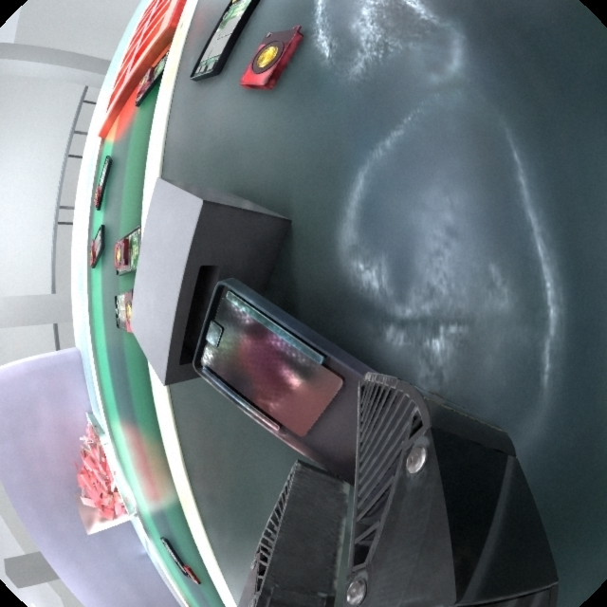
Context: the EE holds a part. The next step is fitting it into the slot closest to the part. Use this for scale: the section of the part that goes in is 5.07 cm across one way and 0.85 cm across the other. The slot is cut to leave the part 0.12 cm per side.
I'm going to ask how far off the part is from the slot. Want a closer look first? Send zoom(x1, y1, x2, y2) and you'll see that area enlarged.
zoom(90, 200, 420, 530)
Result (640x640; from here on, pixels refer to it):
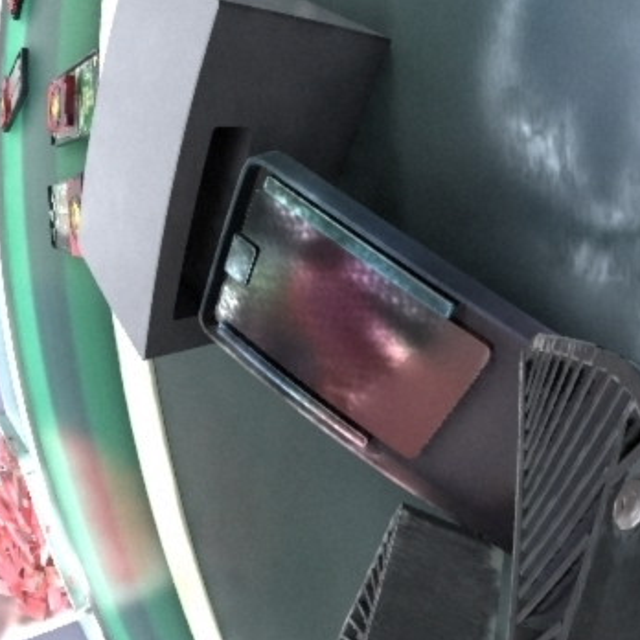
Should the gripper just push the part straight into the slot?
No. Swing the part's back end 7.9 deg to the left and 15.4 deg toward the viewer, pivoting on its leading end. Shift the part 1.9 mm to the left. Then slide it straight in.
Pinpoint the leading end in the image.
[228, 241]
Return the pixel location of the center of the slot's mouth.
[208, 231]
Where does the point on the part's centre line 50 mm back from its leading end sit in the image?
[407, 376]
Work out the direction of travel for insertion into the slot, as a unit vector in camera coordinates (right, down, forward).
[-0.70, -0.50, 0.51]
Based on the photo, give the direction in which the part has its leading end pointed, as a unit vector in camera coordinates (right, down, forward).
[-0.81, -0.53, 0.24]
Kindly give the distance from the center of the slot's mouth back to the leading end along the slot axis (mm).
6.8 mm
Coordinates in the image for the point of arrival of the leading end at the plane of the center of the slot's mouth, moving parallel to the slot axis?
[214, 225]
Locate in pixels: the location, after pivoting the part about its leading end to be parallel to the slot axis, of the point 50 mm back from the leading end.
[375, 391]
